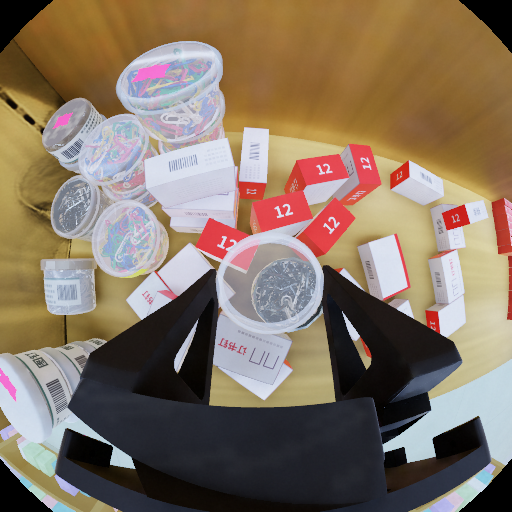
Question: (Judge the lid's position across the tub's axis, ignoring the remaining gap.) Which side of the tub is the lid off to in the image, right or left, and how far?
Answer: Left, 17.0 mm
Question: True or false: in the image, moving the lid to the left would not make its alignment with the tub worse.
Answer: False
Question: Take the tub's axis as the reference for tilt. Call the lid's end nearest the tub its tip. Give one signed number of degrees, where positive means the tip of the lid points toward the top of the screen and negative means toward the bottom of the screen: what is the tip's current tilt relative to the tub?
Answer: 23
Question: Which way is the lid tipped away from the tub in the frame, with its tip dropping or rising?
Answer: rising
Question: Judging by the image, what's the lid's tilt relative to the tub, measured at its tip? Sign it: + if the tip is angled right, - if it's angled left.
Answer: 5°
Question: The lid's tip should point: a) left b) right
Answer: a
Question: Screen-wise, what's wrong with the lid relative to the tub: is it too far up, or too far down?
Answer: It's too far up on the screen.
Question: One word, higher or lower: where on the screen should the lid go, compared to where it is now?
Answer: lower
